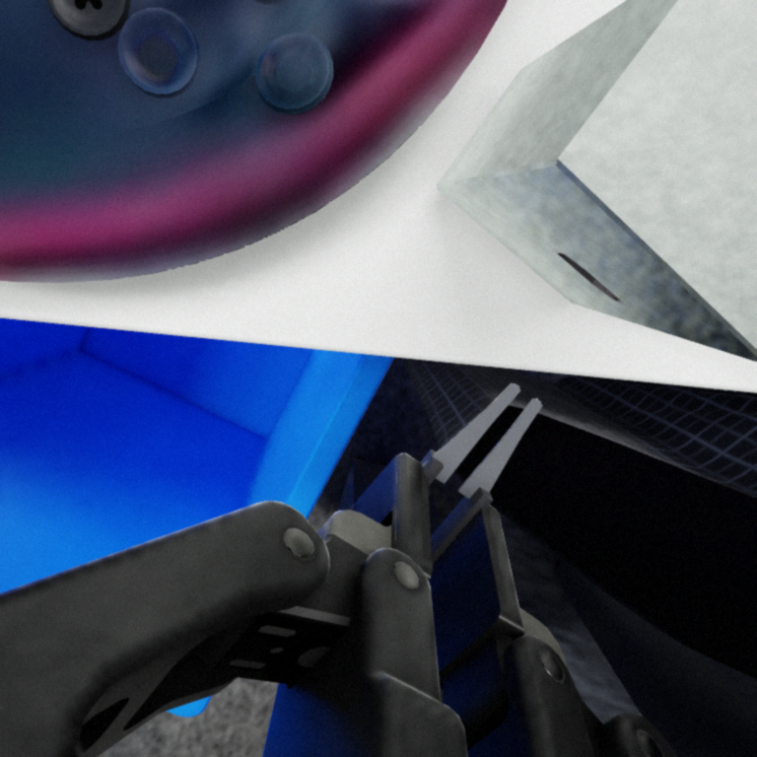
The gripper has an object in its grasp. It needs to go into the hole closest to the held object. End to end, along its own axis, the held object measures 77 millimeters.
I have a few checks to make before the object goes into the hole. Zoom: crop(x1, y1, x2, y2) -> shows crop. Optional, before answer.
crop(360, 230, 720, 590)
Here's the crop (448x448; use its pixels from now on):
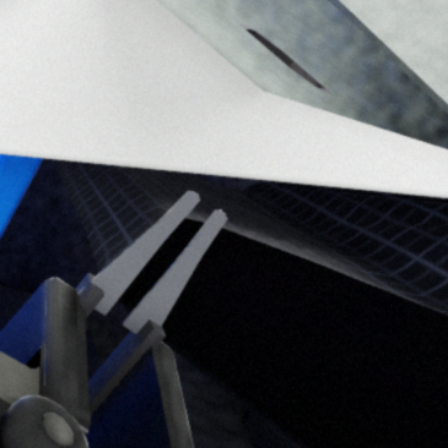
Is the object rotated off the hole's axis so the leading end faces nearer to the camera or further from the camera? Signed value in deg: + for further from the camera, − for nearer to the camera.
-4
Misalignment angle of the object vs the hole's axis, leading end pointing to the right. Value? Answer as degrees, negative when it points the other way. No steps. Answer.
0
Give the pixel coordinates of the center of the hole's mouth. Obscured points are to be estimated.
[285, 59]
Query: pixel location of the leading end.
[209, 202]
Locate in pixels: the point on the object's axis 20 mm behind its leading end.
[139, 287]
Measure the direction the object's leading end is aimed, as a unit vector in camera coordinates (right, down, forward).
[0.58, -0.79, -0.21]
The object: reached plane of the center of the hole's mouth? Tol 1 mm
no
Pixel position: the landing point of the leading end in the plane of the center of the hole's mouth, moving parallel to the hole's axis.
[314, 74]
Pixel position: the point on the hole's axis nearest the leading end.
[185, 183]
